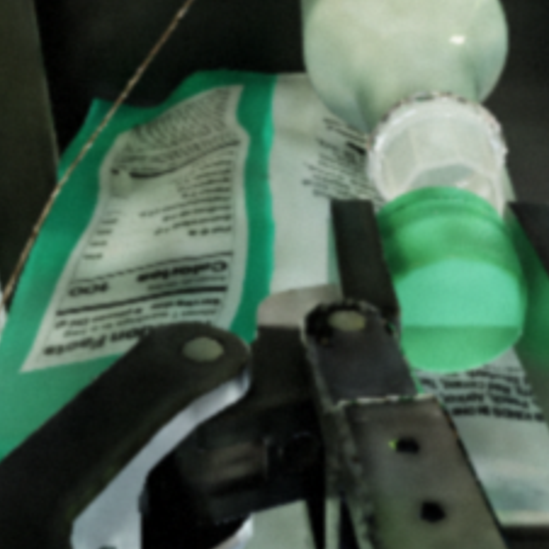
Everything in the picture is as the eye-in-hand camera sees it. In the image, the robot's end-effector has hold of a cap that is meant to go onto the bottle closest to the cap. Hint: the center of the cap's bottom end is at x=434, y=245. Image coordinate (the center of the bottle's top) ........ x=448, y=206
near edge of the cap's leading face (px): x=418, y=187
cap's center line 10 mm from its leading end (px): x=443, y=283
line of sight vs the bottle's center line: 35°
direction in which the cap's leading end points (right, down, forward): [-0.01, -0.47, 0.88]
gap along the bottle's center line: 7 mm
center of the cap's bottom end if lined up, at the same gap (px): x=455, y=229

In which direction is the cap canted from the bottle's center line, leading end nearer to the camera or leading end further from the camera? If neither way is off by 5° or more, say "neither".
neither

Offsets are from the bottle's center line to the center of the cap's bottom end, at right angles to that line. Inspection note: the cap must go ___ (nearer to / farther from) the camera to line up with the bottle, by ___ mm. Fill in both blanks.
Nearer to, 2 mm

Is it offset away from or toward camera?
Away
